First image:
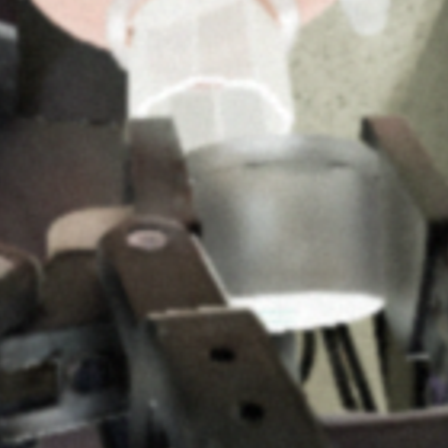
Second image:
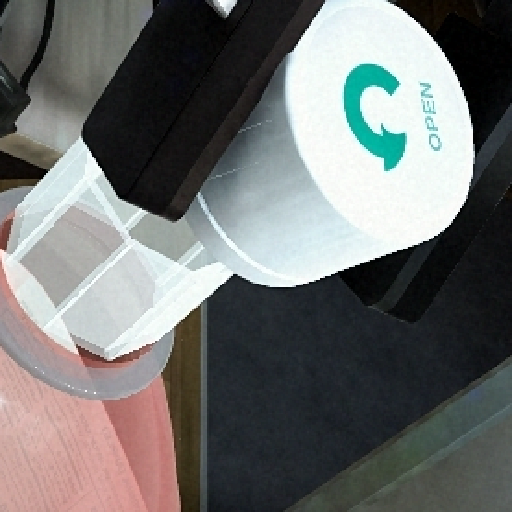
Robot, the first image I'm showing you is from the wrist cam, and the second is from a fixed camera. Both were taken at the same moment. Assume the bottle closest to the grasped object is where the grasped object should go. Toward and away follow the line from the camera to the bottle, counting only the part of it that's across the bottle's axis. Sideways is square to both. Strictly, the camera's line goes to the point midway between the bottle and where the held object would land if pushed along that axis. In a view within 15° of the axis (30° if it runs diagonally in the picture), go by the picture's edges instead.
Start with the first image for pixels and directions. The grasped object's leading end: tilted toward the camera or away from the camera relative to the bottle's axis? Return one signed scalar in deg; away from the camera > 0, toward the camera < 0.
-20
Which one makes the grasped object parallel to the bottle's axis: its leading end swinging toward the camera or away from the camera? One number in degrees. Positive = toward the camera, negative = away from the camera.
-20
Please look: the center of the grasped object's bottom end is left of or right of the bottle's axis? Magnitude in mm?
9.1 mm right
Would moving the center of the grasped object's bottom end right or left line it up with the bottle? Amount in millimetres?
9.1 mm left
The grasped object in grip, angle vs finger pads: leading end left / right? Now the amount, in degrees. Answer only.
0 degrees
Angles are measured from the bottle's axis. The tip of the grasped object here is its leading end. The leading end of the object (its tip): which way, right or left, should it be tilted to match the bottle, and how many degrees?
Left, 3°
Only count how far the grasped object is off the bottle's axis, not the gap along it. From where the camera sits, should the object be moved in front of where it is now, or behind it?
behind
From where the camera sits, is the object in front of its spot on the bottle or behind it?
in front
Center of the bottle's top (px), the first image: (210, 131)
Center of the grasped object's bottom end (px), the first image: (274, 164)
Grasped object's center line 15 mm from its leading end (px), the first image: (280, 262)
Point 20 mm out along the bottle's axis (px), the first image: (219, 237)
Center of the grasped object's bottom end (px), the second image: (263, 166)
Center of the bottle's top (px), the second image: (169, 192)
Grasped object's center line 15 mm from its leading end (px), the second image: (341, 132)
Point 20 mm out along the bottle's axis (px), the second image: (266, 98)
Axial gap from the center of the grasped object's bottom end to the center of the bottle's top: 8.5 mm
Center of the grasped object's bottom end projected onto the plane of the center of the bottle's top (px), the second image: (223, 203)
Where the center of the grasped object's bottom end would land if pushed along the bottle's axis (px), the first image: (268, 121)
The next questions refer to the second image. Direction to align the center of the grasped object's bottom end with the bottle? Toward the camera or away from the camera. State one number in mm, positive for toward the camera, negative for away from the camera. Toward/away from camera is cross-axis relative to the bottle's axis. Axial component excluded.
7.0
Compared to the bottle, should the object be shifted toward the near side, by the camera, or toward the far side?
Toward the near side, 7.0 mm.
